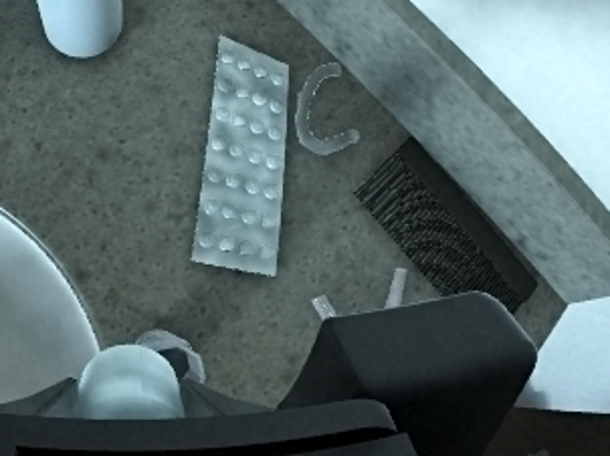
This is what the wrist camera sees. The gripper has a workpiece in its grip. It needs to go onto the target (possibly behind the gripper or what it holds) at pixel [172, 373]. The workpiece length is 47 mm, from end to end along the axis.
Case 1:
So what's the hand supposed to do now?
Tilt the workpiece's rear end 14.5° up in the image, pivoting on its leading end. Move the workpiece 15.9 mm right. Then slide it straight on.

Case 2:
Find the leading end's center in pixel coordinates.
(128, 384)

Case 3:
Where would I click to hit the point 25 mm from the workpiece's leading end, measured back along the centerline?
(129, 415)

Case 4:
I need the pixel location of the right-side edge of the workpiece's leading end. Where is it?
(175, 383)

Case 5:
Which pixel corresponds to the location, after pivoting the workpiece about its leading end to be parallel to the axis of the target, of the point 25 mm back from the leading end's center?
(128, 395)

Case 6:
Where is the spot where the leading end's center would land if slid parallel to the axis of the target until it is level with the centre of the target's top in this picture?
(128, 374)
